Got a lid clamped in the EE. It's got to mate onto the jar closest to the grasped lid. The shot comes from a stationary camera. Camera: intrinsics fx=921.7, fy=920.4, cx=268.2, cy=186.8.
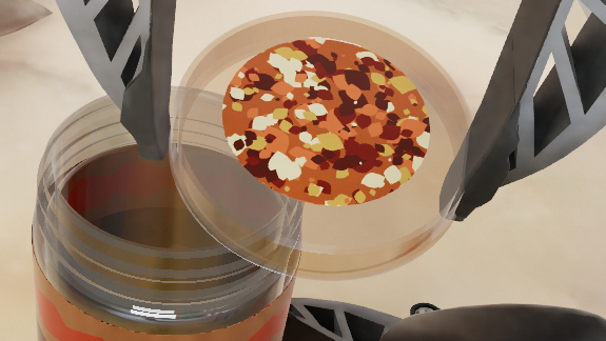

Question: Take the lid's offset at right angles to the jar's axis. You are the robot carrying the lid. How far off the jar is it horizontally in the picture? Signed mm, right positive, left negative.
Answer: +31.3 mm
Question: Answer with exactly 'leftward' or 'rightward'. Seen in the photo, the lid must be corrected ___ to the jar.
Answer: leftward
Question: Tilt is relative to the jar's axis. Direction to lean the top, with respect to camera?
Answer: Away from the camera.
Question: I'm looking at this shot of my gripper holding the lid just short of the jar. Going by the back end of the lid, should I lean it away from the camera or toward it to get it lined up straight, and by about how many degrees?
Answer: Away from the camera, 14°
